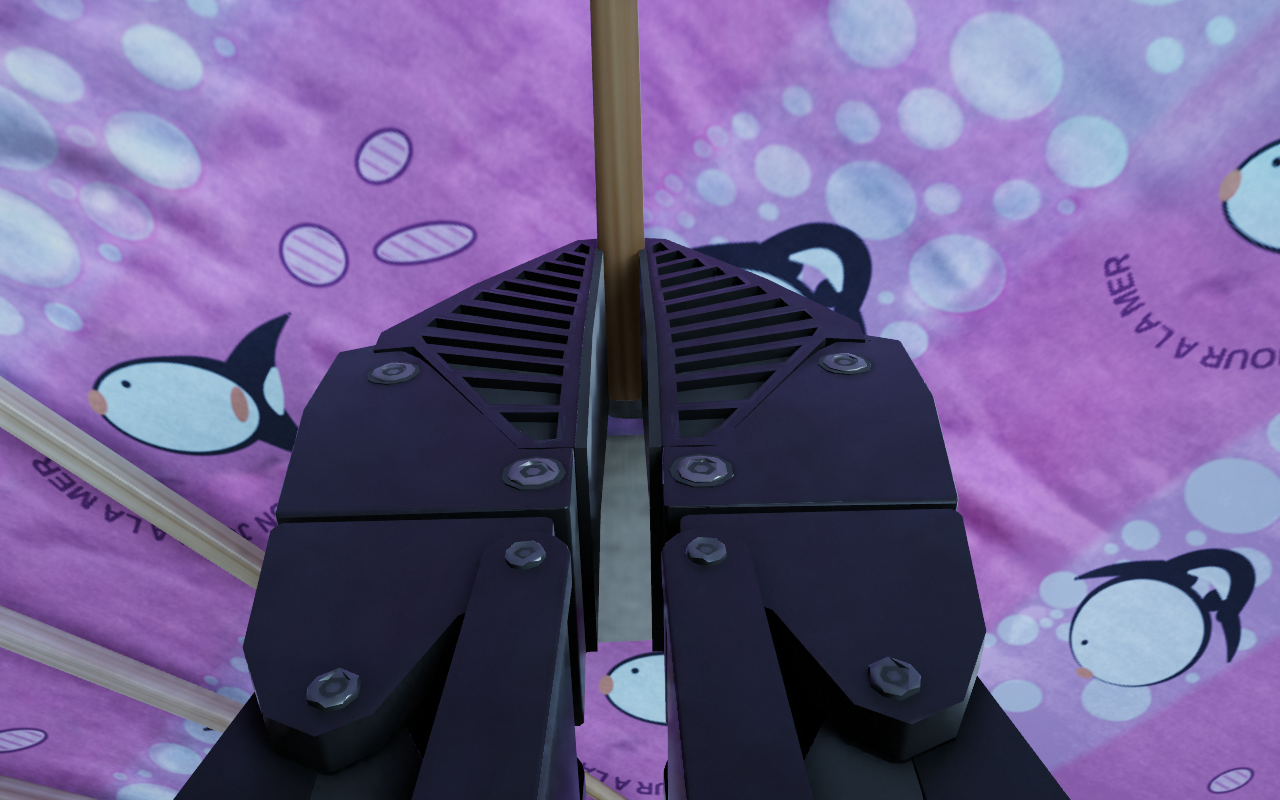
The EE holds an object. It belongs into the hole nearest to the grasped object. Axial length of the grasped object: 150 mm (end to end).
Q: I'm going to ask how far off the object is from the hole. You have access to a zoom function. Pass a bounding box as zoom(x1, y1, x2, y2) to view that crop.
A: zoom(510, 240, 760, 490)
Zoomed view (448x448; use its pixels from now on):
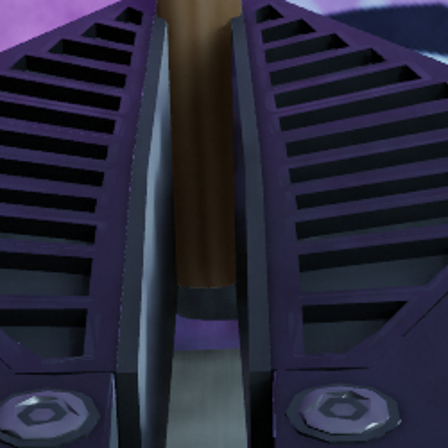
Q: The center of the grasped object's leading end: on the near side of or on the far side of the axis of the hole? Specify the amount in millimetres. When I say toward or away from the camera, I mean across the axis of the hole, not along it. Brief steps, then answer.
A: Leading end at (206,281), hole at (225,300)
Gap along the axis ≈ 3.0 mm
Pushed straight in, it lands at (207,309)
Its miss has a component of 8.5 px to the near side
Scale that way ≈ 4.92 px/mm
Offset = 8.5 / 4.92 = 1.7 mm
Answer: 1.7 mm to the near side
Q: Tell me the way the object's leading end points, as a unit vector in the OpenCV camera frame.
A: [0.02, 0.90, 0.44]
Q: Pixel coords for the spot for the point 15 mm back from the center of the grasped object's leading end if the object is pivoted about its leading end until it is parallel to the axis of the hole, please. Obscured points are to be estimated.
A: (201,131)
